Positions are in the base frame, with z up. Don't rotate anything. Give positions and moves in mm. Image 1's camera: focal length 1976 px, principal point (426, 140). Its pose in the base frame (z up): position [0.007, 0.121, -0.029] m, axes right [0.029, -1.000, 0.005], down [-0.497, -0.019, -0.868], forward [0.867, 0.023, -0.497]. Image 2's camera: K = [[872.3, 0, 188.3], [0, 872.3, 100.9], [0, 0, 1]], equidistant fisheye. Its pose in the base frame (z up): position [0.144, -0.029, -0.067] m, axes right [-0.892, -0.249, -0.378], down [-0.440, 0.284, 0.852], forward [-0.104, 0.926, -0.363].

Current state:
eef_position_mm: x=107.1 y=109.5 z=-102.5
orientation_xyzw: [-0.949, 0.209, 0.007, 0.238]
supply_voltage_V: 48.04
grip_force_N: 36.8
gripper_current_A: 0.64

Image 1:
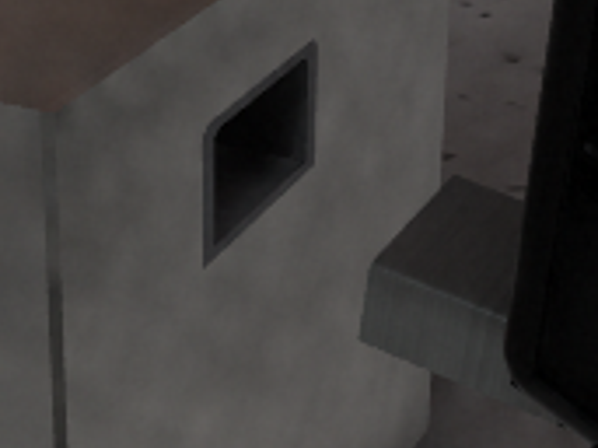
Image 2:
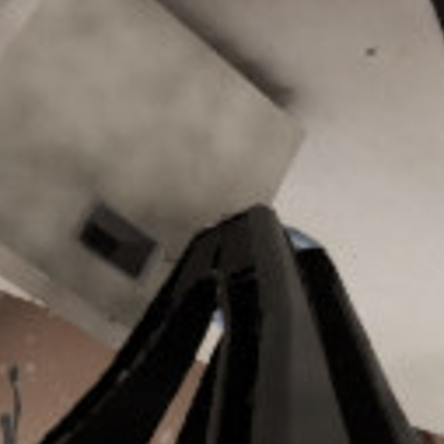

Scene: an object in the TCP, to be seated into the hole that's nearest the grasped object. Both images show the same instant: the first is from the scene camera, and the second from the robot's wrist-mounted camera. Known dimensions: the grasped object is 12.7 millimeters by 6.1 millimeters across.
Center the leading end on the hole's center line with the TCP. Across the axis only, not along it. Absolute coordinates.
x=115.0 y=106.7 z=-102.2
